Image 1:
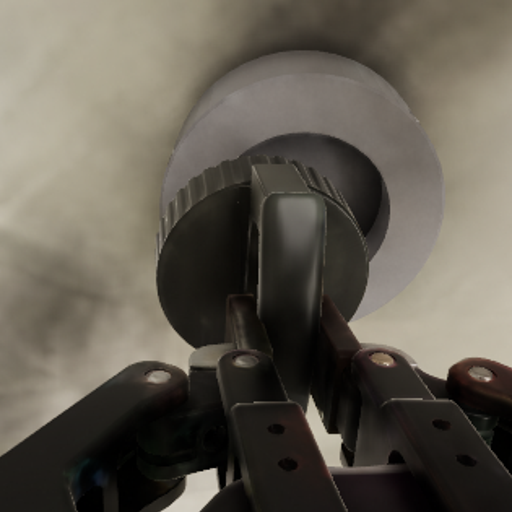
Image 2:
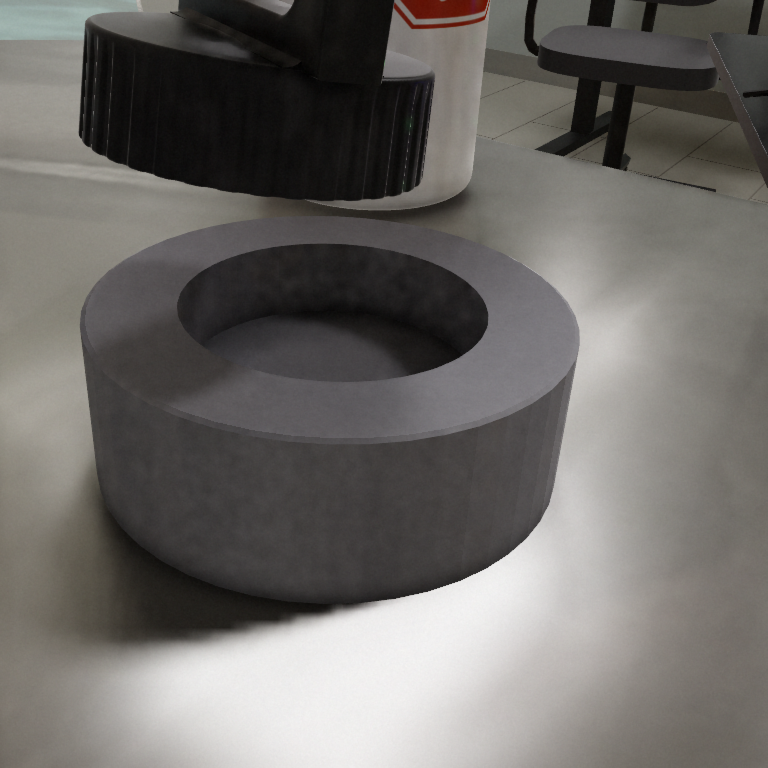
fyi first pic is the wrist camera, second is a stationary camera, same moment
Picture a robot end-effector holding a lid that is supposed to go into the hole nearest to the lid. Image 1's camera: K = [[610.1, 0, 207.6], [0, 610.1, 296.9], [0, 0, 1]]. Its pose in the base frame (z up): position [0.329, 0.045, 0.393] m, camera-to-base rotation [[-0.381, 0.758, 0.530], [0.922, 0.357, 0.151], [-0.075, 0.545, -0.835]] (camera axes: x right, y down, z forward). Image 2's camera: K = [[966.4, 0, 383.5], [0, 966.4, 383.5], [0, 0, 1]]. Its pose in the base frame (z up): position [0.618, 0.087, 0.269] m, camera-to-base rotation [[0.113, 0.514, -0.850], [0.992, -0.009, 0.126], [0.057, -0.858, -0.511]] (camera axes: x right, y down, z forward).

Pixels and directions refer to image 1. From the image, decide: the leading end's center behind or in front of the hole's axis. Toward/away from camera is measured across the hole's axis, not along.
in front

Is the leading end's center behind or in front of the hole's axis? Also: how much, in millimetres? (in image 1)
in front, 6.1 mm

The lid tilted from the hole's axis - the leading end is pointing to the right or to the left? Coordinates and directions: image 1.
left

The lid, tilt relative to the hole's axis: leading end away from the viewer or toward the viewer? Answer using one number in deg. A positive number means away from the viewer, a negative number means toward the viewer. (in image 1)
1.5

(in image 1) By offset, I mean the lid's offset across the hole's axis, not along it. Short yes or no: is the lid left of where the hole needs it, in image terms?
Yes

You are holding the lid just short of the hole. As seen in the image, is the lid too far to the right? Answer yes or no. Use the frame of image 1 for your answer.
No
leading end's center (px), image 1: (254, 251)
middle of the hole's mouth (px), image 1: (298, 219)
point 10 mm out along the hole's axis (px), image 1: (300, 231)
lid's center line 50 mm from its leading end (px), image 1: (277, 332)
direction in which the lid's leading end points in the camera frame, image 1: [-0.06, -0.51, 0.86]
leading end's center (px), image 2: (255, 154)
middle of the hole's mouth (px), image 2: (334, 303)
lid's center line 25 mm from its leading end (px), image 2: (267, 26)
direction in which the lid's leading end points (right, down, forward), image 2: [-0.15, 0.90, 0.42]
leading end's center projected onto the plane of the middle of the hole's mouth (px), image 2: (256, 308)
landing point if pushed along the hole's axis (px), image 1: (255, 208)
